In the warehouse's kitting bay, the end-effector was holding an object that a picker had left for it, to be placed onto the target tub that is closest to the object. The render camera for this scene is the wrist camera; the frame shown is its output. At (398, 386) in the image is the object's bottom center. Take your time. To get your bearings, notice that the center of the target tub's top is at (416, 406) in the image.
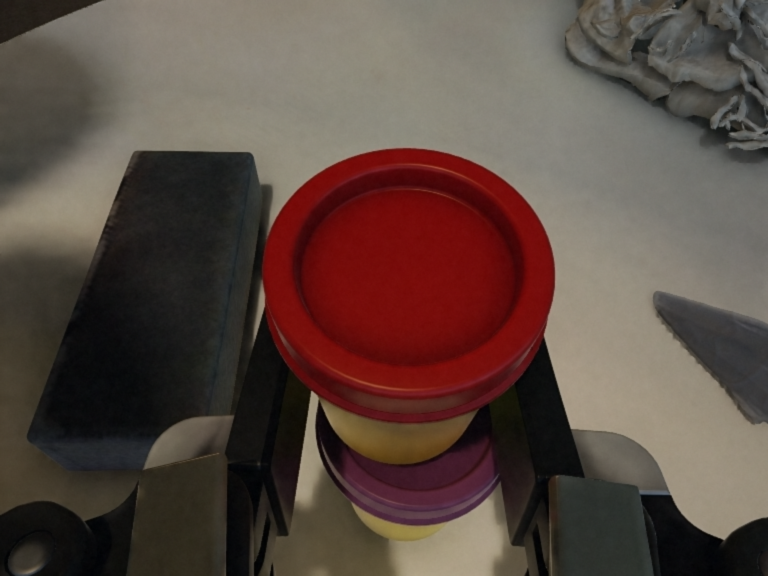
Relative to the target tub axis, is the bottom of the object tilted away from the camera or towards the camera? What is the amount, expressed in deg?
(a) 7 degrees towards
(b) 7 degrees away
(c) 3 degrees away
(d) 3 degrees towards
b

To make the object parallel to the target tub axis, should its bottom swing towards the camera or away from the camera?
towards

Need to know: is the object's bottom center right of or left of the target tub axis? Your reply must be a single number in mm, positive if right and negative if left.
-4.8

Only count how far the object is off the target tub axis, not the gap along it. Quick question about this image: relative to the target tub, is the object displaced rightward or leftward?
It's displaced leftward.

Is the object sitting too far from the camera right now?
Yes

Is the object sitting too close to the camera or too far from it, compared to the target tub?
Too far

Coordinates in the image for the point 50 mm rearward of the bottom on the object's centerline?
(406, 278)

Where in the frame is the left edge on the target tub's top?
(318, 392)

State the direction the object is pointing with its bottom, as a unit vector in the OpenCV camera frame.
[0.00, 0.49, 0.87]

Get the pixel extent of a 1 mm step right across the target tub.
4.2

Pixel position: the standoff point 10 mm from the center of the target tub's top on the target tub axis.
(419, 387)

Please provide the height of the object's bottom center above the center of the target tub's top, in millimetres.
4.0 mm

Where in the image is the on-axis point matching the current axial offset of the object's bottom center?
(417, 399)

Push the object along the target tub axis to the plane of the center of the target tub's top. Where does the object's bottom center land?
(398, 393)
